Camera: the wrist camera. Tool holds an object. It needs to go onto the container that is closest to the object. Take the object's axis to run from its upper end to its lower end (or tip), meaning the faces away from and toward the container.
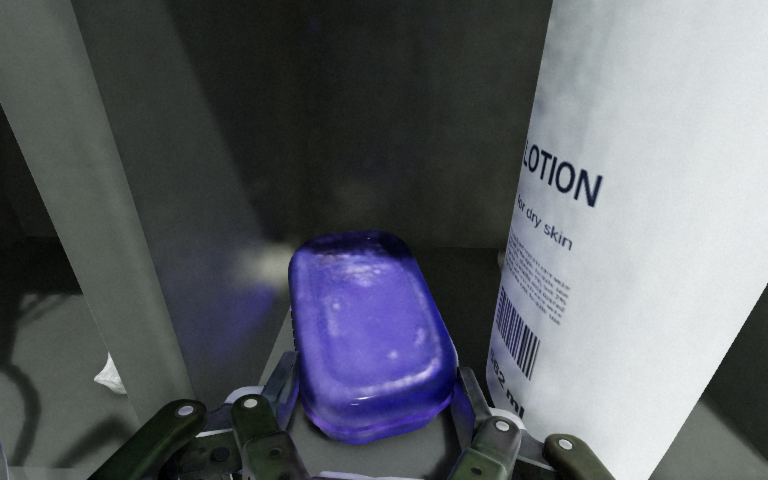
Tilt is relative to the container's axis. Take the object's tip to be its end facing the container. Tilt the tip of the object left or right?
Right
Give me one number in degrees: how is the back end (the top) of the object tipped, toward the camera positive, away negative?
+15°
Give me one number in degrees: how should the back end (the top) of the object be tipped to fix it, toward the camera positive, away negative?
-15°
